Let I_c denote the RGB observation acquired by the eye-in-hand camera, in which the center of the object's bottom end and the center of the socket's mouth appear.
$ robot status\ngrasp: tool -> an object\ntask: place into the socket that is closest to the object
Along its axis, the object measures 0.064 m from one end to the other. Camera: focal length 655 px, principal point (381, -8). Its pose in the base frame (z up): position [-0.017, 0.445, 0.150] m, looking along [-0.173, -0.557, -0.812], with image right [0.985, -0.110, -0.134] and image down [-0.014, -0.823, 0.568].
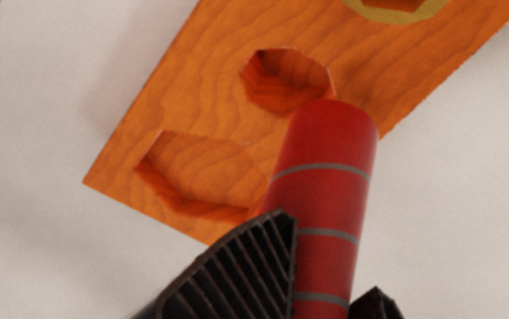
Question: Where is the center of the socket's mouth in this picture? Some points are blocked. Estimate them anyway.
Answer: (286, 85)
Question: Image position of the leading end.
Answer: (334, 129)
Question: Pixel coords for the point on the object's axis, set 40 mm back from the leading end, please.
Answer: (298, 269)
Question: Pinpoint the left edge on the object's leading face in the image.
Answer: (290, 116)
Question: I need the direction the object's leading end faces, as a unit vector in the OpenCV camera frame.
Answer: [0.13, -0.58, 0.81]
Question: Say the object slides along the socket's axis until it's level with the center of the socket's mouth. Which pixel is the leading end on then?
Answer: (344, 92)
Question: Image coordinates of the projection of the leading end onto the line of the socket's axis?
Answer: (273, 121)
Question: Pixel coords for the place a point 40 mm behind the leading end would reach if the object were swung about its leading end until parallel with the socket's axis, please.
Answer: (298, 268)
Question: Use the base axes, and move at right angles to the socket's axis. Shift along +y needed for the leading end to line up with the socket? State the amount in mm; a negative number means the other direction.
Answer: +2
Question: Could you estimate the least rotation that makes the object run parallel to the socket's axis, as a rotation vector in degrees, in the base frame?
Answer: [-1, 0, 0]
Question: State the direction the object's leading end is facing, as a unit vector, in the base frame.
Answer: [0.00, 0.01, -1.00]
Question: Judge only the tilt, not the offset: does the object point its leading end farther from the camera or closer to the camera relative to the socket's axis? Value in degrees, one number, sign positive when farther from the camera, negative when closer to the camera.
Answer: -1
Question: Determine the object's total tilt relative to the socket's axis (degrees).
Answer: 1°
